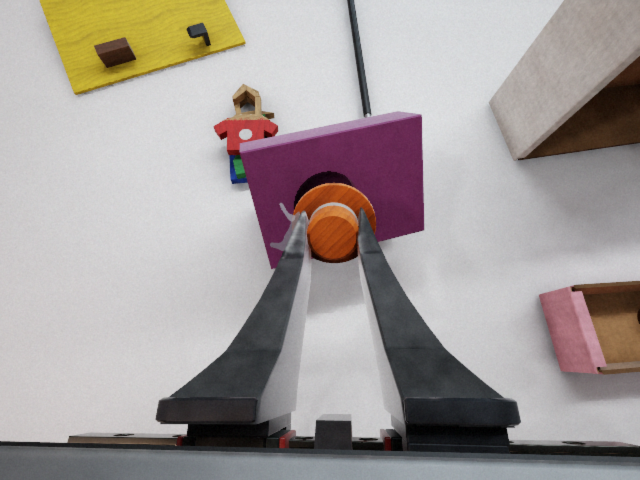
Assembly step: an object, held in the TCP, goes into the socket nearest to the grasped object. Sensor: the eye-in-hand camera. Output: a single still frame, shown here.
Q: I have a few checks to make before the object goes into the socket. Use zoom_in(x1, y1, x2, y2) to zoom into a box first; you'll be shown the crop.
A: zoom_in(250, 100, 420, 270)
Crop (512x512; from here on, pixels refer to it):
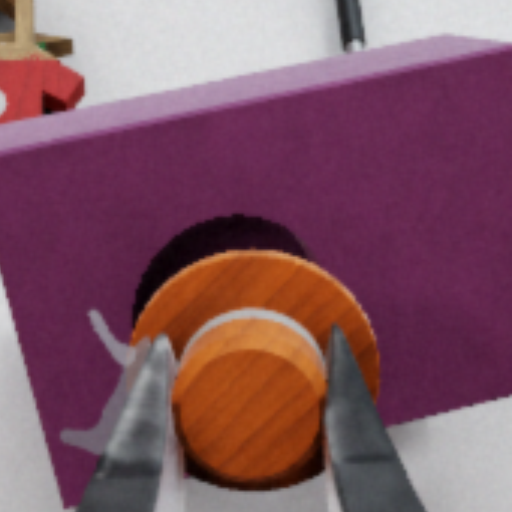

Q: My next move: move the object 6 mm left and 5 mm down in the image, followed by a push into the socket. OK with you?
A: Not yet. That move goes the wrong way. Swing the object's back end 16° right, pivoting on its leading end. Move the object 6 mm right and 5 mm down in the image. Then push it straight in.

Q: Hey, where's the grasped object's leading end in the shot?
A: [252, 372]

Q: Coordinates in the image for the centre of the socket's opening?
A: [232, 315]

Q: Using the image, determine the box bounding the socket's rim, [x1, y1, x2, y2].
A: [132, 215, 328, 408]

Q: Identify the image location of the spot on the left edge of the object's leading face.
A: [128, 370]

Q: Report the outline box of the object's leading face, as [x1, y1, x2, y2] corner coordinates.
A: [128, 248, 378, 483]

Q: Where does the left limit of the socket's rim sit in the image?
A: [132, 322]

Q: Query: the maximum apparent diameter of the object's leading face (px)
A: 250 px

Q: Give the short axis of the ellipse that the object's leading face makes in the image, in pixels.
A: 233 px

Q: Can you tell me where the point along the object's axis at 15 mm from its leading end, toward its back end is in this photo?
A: [250, 412]

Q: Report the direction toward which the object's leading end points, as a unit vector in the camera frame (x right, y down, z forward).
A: [0.06, -0.40, 0.92]

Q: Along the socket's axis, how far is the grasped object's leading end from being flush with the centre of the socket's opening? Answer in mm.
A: 39 mm

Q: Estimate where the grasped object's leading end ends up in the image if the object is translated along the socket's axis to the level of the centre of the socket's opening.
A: [198, 293]

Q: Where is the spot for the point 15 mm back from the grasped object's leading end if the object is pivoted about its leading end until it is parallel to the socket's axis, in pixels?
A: [281, 413]

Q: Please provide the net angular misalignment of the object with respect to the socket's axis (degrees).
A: 16°
